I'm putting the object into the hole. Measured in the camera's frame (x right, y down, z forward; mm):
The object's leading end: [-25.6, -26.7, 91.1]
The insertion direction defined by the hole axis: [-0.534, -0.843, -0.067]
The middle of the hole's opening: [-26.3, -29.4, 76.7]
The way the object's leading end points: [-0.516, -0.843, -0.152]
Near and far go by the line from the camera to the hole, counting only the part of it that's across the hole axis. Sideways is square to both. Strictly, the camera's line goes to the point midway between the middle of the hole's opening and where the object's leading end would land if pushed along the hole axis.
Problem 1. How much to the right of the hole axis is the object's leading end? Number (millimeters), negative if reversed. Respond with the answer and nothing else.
0.3

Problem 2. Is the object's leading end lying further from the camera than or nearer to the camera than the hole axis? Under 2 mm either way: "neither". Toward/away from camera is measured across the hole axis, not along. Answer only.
further

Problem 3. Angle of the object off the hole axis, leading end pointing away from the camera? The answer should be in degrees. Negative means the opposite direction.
-5
